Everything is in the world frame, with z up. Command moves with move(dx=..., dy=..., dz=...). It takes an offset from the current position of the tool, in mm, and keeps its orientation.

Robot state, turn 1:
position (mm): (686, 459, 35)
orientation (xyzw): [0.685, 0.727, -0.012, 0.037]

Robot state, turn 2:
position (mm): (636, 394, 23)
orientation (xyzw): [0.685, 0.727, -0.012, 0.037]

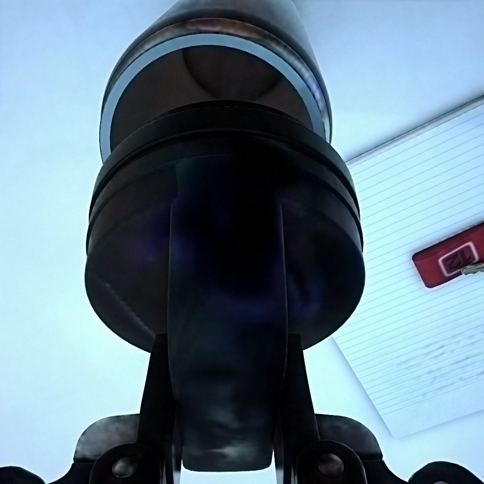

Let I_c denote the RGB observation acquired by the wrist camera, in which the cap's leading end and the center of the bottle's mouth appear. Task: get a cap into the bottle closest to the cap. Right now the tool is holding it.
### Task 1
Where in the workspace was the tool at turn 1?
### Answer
(686, 459, 35)

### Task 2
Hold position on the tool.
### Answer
move(dx=0, dy=0, dz=0)
